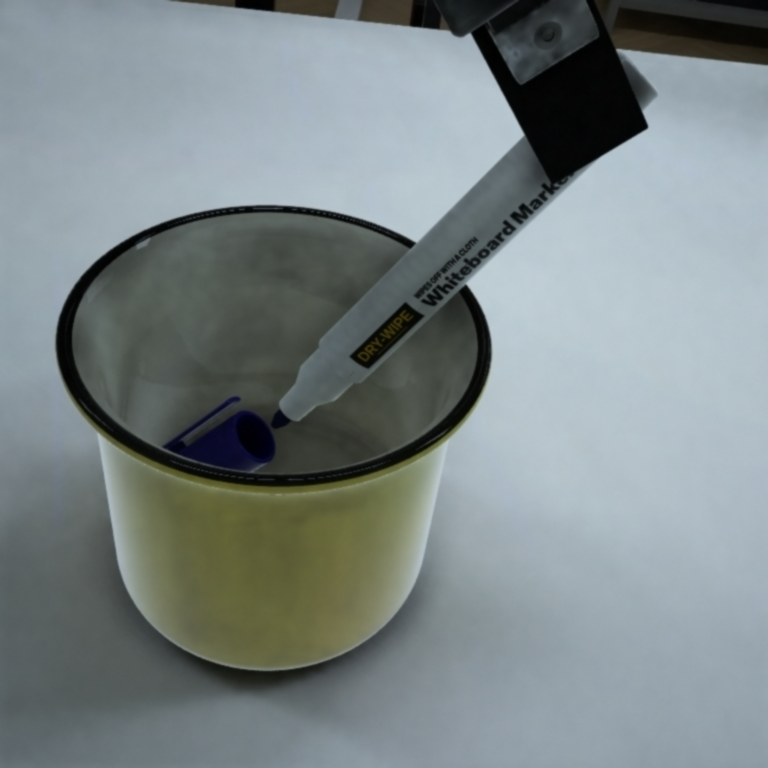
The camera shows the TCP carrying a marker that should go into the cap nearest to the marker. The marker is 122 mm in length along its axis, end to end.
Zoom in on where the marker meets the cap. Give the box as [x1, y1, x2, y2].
[160, 330, 340, 510]
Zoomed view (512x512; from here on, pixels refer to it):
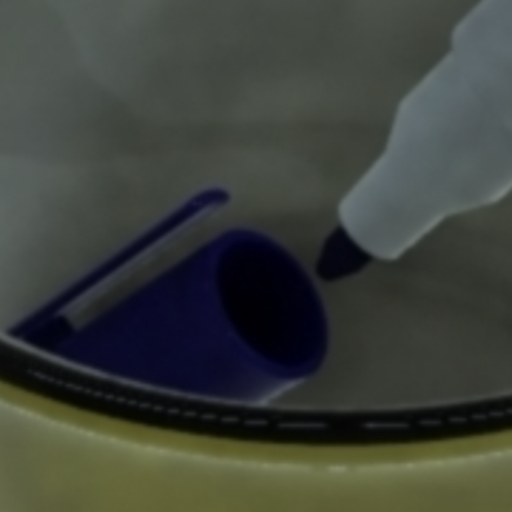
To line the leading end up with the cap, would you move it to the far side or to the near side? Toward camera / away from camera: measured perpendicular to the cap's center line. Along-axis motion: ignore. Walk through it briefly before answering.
Leading end at (320, 276), cap at (269, 302)
Gap along the axis ≈ 4.6 mm
Pushed straight in, it lands at (286, 297)
Its miss has a component of 16.6 px to the far side
Scale that way ≈ 6.39 px/mm
Offset = 16.6 / 6.39 = 2.6 mm
Answer: Near side
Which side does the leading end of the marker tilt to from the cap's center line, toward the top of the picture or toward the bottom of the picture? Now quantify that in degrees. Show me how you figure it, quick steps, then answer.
Leading end at (320, 276)
20 mm back along its center line: (456, 144)
If it were straight, that would be at (476, 179)
The difference has a component of 40.3 px toward the top of the picture
At about 11.13 px/mm, that's 40.3 / 11.13 = 3.6 mm
Its rear end leans asin(3.6 / 20) = 10° that way, so its leading end points toward the bottom of the picture
Answer: Down, 10°
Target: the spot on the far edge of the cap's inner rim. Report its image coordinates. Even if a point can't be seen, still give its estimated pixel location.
(305, 280)
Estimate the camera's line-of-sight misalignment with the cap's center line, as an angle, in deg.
53°
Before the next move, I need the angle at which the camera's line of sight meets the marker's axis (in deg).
57°
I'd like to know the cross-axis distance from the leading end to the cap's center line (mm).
2.6 mm
